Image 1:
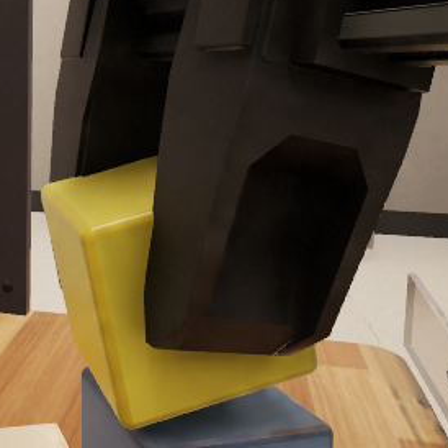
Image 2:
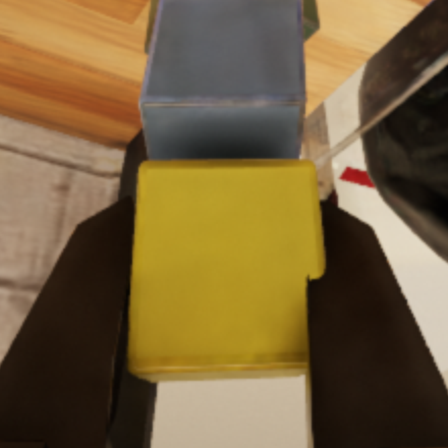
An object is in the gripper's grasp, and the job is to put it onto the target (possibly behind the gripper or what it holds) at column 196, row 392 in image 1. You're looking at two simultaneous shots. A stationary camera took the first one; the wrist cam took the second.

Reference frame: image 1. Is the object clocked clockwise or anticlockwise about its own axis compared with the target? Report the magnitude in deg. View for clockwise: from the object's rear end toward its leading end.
clockwise, 5°

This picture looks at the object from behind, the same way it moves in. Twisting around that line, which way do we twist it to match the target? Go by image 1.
Counterclockwise.

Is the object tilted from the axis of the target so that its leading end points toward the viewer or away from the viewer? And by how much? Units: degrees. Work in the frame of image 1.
away, 8°

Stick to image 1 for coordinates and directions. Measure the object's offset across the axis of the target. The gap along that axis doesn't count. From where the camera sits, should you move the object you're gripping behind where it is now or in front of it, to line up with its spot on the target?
Behind

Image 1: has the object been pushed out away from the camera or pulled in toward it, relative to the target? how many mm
pulled in toward the camera, 0.7 mm

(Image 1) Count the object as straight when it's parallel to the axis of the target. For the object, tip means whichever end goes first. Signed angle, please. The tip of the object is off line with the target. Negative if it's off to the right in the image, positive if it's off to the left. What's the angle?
-11°

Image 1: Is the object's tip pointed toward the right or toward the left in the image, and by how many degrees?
Toward the right, 11°
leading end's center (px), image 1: (185, 358)
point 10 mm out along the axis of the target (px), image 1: (199, 331)
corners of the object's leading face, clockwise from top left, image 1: (73, 346), (231, 299), (324, 374), (125, 437)
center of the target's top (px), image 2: (223, 150)
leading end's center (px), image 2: (222, 183)
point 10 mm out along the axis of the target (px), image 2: (223, 200)
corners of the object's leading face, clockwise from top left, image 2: (138, 157), (316, 156), (289, 204), (144, 206)
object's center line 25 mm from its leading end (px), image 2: (226, 344)
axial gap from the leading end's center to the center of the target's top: 0.0056 m
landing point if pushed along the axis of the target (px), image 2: (222, 156)
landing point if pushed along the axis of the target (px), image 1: (184, 393)
